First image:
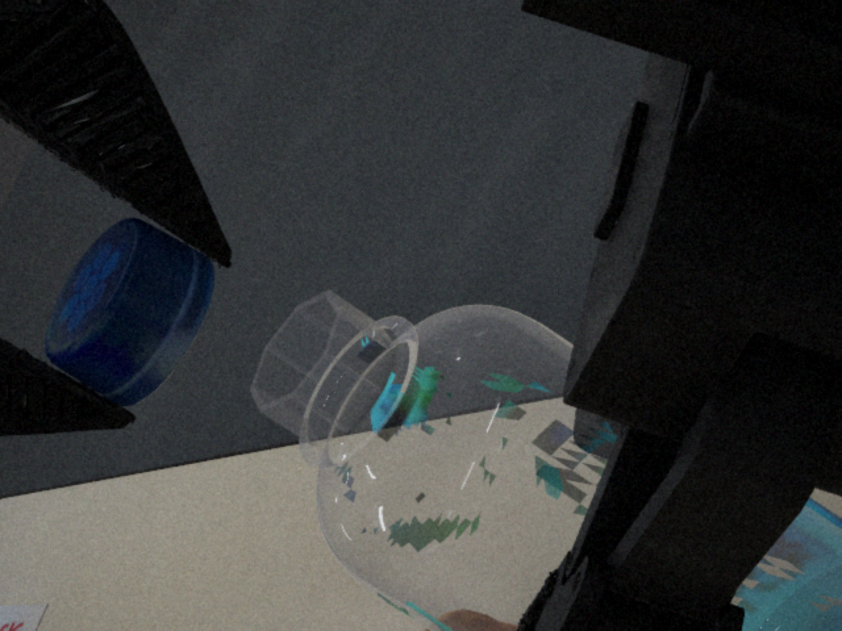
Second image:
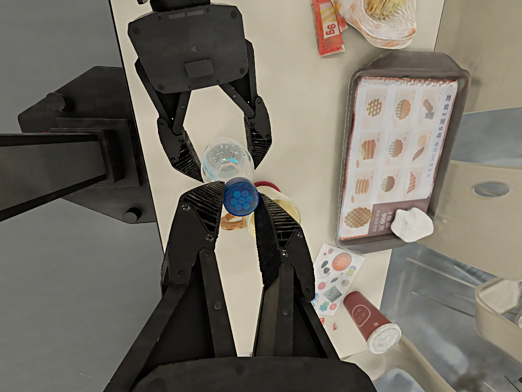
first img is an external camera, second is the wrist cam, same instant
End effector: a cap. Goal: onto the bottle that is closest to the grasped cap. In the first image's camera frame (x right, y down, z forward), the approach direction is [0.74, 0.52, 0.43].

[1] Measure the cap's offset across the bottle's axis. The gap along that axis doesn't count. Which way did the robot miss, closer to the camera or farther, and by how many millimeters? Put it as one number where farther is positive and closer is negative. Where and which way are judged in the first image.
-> +8 mm
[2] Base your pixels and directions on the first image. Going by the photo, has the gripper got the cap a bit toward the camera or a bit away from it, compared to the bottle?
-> A bit away from the camera, 8 mm.
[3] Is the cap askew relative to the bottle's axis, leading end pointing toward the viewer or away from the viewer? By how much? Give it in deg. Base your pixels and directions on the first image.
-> Toward, 1°
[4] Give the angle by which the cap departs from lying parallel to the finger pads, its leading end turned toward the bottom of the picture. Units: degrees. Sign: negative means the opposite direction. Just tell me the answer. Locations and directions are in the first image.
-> 0
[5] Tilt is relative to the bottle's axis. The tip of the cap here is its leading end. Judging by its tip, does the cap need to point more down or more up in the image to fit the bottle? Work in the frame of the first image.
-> down
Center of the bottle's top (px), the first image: [295, 350]
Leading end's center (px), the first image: [164, 331]
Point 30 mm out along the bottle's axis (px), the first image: [165, 263]
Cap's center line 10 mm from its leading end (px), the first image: [119, 304]
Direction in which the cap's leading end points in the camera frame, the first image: [0.77, 0.49, 0.42]
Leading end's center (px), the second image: [239, 193]
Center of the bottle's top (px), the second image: [230, 176]
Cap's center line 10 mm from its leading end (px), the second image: [240, 197]
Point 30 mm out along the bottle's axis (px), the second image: [232, 184]
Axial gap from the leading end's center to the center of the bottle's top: 20 mm
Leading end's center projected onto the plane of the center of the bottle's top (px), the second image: [237, 188]
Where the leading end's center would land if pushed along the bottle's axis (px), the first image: [249, 386]
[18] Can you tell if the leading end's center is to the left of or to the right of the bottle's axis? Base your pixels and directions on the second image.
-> Right
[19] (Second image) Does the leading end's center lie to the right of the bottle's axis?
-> Yes
